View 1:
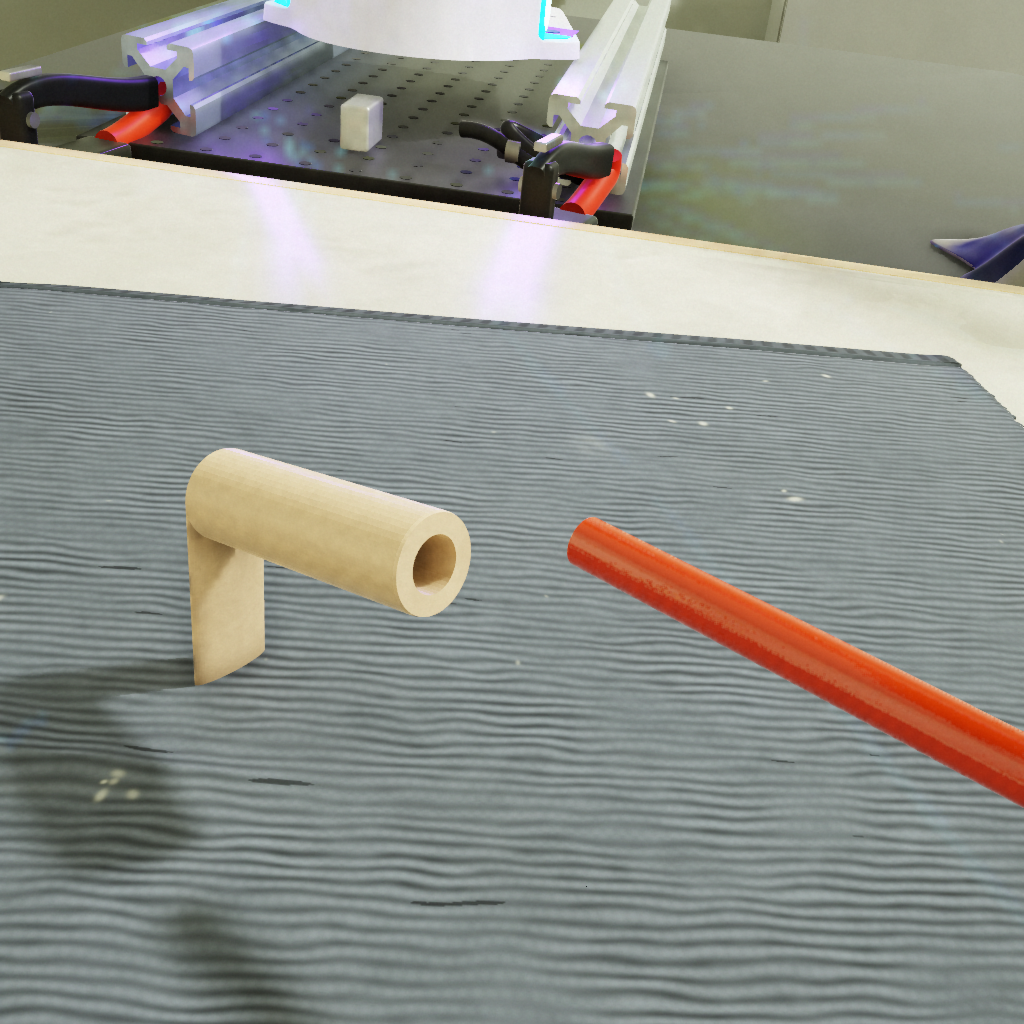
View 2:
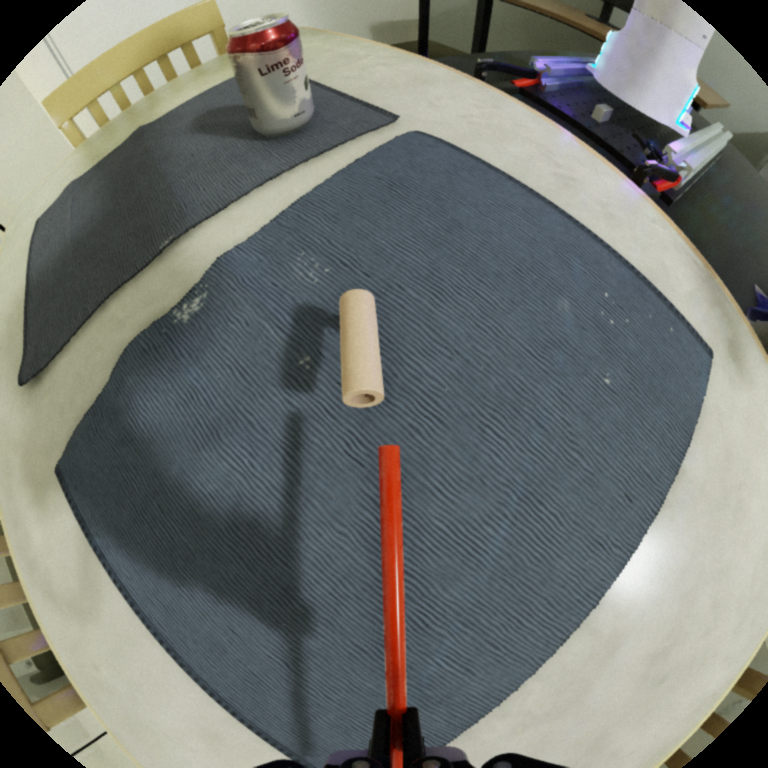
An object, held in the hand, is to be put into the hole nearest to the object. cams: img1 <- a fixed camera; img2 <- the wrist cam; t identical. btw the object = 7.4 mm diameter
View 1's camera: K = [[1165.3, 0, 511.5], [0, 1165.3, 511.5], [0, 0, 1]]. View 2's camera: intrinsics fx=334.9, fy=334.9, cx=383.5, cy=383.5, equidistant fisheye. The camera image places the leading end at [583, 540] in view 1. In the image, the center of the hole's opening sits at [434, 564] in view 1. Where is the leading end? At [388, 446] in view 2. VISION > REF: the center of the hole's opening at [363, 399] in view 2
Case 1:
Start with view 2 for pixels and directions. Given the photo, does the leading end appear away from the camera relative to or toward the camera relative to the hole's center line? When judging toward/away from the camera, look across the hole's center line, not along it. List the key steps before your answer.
View 2: leading end at [388, 446], hole at [363, 399]
View 1: leading end at [583, 540], hole at [434, 564]
Let g be the gap along the axis, d the offset away from view 2's camera, and s the offset to the right in view 2
s ≈ 7.8 mm
In view 2 it looks 16.9 mm out along the axis: 0.91 g + 0.42 d - 0.01 s = 16.9
In view 1 it looks -9.8 mm across the axis (down is positive): 0.85 d - 0.53 s = -9.8
Solving: g = 21.7 mm, d = -6.7 mm
Final answer: toward

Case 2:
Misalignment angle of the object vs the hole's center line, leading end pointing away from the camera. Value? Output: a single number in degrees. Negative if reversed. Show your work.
If it were straight, the object would be seen about 74° from end-on
It's seen about 82° from end-on
Its back end leans 82 - 74 = 8° away from the camera, so its leading end points toward the camera
Final answer: -8

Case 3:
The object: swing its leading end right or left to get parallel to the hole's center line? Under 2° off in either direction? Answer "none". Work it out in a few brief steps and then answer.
Leading end at [388, 446]
50 mm back along its center line: [393, 588]
If it were straight, that would be at [403, 593]
The difference has a component of 9.5 px left
At about 3.07 px/mm, that's 9.5 / 3.07 = 3.1 mm
Its back end leans asin(3.1 / 50) = 4° that way, so its leading end points right
Final answer: left
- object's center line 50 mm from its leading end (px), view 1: [912, 711]
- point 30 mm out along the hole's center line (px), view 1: [598, 620]
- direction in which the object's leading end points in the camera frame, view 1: [-0.72, -0.38, 0.58]
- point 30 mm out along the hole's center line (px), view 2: [369, 475]
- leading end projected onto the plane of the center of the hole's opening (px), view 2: [383, 389]
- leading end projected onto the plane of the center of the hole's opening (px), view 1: [468, 507]

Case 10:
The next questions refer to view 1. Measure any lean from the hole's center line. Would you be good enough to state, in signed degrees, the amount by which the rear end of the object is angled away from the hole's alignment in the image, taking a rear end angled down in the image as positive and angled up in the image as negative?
+10°

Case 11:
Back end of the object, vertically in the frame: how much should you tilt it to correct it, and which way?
10°, up
